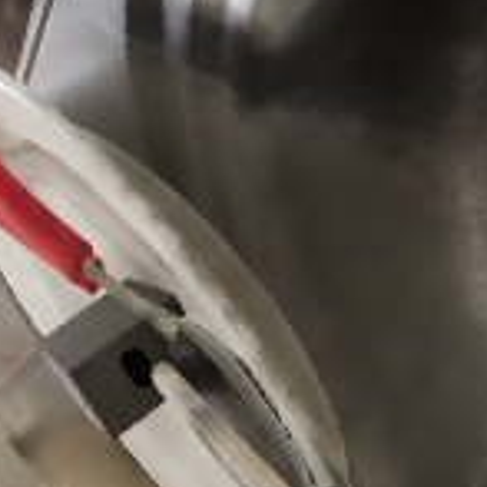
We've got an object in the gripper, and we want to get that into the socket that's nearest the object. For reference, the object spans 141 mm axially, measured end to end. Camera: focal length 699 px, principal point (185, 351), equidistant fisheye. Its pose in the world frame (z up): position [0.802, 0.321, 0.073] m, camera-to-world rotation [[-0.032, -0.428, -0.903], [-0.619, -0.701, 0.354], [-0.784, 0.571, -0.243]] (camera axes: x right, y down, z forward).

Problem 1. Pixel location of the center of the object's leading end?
(167, 380)

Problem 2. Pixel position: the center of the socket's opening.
(138, 368)

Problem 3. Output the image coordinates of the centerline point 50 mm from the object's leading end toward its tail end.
(224, 447)

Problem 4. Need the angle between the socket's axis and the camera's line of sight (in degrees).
29 degrees

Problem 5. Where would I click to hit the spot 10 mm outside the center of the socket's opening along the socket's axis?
(151, 377)

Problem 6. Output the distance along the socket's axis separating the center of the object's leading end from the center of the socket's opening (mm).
18.9 mm

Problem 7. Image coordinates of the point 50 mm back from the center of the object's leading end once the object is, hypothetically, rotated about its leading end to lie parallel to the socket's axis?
(255, 440)

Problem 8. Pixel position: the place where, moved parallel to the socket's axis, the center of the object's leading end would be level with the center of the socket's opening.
(142, 363)

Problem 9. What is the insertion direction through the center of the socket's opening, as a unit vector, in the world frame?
[-0.65, 0.76, 0.00]

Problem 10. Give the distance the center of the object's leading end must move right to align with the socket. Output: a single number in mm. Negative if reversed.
-1.1

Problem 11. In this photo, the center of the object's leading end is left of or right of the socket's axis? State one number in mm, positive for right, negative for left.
1.1

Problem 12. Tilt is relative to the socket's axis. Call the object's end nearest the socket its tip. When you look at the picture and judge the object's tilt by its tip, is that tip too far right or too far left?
The tip is too far right.

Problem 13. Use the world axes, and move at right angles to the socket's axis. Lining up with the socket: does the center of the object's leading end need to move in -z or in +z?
+z
